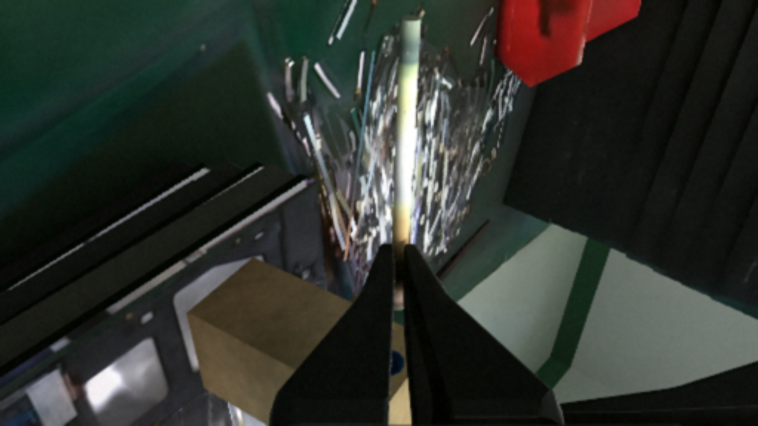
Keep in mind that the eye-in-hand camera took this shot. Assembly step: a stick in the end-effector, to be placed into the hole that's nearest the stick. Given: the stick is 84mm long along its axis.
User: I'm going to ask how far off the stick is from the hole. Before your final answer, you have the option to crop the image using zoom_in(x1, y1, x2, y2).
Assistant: zoom_in(290, 196, 520, 426)
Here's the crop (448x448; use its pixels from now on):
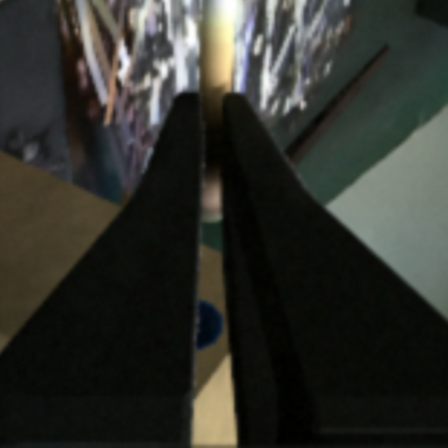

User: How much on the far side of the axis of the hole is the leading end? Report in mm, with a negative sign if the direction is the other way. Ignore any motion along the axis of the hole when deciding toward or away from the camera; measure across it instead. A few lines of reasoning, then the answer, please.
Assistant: Leading end at [209, 212], hole at [189, 323]
Gap along the axis ≈ 25.9 mm
Pushed straight in, it lands at [205, 325]
Its miss has a component of 1.3 px closer to the camera
Scale that way ≈ 4.8 px/mm
Offset = 1.3 / 4.8 = 0.3 mm
Answer: -0.3

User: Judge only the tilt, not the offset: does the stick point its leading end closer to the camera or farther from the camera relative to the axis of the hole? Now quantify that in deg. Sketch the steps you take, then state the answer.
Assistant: Leading end at [209, 212]
30 mm back along its center line: [216, 42]
If it were straight, that would be at [214, 55]
The difference has a component of 13.9 px farther from the camera
At about 4.45 px/mm, that's 13.9 / 4.45 = 3.1 mm
Its rear end leans asin(3.1 / 30) = 6° that way, so its leading end points closer to the camera
Answer: closer, 6°
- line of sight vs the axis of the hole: 40°
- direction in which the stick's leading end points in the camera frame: [-0.02, 0.86, 0.52]
